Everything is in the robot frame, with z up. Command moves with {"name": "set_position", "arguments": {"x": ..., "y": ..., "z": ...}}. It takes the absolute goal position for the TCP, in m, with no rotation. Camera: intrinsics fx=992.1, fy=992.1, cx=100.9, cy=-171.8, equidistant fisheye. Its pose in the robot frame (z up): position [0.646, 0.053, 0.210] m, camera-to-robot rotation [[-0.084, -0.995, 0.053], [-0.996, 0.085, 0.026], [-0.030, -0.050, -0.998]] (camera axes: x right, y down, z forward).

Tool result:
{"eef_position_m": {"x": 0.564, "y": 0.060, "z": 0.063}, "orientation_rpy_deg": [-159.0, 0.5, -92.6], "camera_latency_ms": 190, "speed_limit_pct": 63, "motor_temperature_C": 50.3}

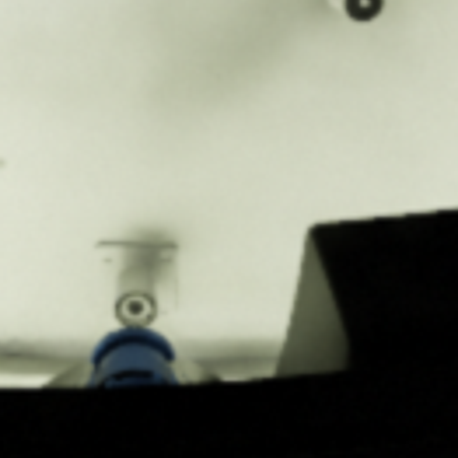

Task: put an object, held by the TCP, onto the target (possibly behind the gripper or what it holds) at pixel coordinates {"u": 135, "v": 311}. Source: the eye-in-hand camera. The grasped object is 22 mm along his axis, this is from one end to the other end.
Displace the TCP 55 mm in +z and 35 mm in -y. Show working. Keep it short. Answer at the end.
Now at {"x": 0.564, "y": 0.060, "z": 0.063}
Move by {"x": 0.000, "y": -0.035, "z": 0.055}
x: 0.564 + 0.000 = 0.564
y: 0.060 - 0.035 = 0.025
z: 0.063 + 0.055 = 0.118
Final answer: {"name": "set_position", "arguments": {"x": 0.564, "y": 0.025, "z": 0.118}}
